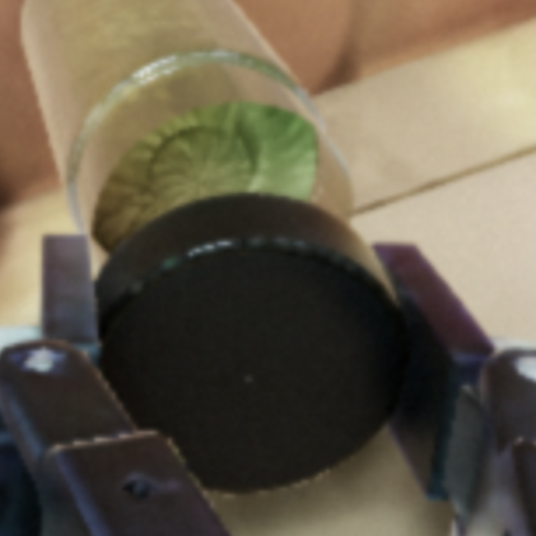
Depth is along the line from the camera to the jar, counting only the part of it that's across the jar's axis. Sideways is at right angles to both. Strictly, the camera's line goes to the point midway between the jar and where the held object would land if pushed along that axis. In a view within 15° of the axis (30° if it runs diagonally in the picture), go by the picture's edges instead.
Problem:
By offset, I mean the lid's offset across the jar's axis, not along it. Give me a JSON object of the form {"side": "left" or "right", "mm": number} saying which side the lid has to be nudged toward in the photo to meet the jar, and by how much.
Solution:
{"side": "right", "mm": 4.8}

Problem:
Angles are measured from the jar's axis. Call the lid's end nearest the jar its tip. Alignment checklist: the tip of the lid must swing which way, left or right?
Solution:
left

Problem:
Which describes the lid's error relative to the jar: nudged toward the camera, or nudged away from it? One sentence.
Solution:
It's nudged away from the camera.
